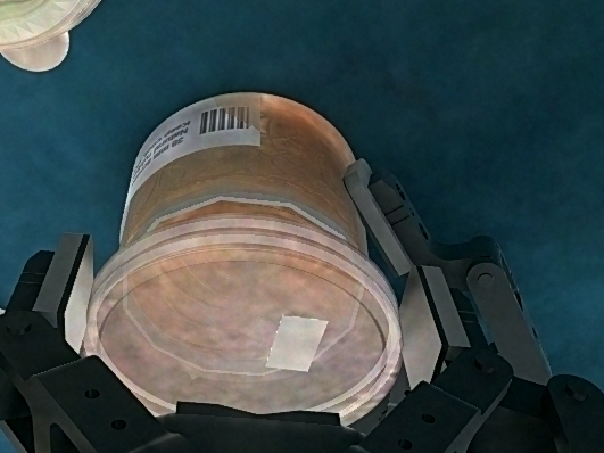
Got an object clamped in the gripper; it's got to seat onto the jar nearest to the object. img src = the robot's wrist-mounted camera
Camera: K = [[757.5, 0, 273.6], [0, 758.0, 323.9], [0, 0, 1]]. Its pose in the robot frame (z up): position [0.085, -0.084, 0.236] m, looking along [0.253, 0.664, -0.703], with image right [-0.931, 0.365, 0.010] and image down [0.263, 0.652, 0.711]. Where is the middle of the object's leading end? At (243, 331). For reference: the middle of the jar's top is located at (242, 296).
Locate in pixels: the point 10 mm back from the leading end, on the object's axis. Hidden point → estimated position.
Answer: (242, 359)
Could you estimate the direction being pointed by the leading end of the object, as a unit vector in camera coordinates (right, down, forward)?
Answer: [0.00, -0.76, 0.66]
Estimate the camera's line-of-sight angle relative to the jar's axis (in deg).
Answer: 43
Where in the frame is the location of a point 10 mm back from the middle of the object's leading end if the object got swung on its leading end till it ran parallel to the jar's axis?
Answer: (242, 358)
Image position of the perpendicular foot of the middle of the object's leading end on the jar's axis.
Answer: (240, 369)
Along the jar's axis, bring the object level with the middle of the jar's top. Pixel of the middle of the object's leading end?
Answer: (245, 258)
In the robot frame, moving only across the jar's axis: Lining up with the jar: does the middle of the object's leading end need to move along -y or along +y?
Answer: +y
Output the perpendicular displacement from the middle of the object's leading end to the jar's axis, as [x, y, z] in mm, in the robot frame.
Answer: [7.2, 14.5, 0.0]
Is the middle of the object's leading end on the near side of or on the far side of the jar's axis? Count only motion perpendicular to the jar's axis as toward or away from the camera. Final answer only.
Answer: near side
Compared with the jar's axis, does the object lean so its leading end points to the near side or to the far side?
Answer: near side
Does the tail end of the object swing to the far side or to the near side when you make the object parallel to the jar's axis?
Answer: near side
